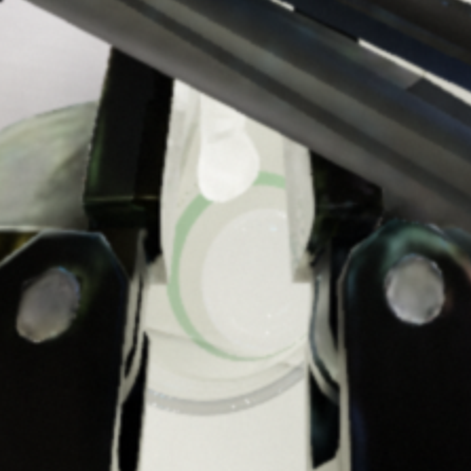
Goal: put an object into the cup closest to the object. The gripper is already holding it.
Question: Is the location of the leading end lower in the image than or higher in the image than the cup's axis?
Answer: higher
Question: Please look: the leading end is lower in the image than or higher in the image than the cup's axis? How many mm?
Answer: higher, 5.4 mm
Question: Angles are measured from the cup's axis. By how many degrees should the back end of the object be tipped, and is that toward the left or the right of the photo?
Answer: 12°, toward the left.
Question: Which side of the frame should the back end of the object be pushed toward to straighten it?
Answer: Left
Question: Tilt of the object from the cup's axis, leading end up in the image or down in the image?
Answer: up
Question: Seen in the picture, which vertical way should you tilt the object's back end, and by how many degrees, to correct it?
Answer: Up, 2°
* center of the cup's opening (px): x=216, y=218
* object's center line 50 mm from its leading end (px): x=221, y=153
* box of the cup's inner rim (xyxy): [69, 79, 364, 402]
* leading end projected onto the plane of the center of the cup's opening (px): x=217, y=199
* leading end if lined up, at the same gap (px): x=216, y=218
